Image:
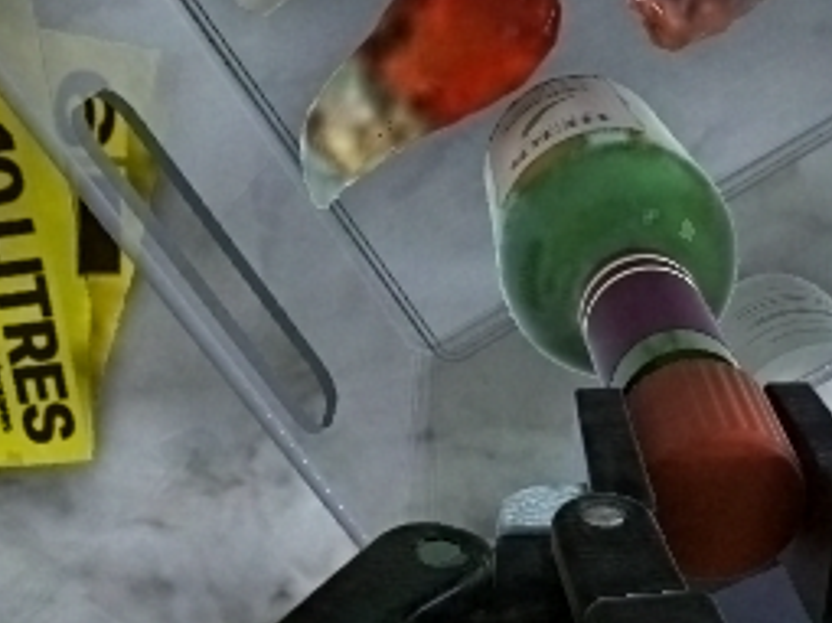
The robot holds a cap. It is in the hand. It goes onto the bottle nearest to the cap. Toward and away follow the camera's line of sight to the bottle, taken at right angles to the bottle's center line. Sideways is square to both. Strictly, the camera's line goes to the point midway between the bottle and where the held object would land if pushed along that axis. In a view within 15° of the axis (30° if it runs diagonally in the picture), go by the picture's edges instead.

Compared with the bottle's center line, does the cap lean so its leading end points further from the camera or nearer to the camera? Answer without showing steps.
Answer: nearer
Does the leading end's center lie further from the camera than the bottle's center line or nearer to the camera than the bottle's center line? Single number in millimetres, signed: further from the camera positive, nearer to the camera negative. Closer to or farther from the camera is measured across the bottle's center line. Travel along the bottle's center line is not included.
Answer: +2.0
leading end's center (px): [692, 431]
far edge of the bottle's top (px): [708, 467]
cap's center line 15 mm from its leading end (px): [711, 484]
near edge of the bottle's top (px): [659, 354]
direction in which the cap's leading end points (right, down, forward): [-0.06, -0.47, 0.88]
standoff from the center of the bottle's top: 2.7 mm
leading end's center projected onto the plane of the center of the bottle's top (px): [688, 423]
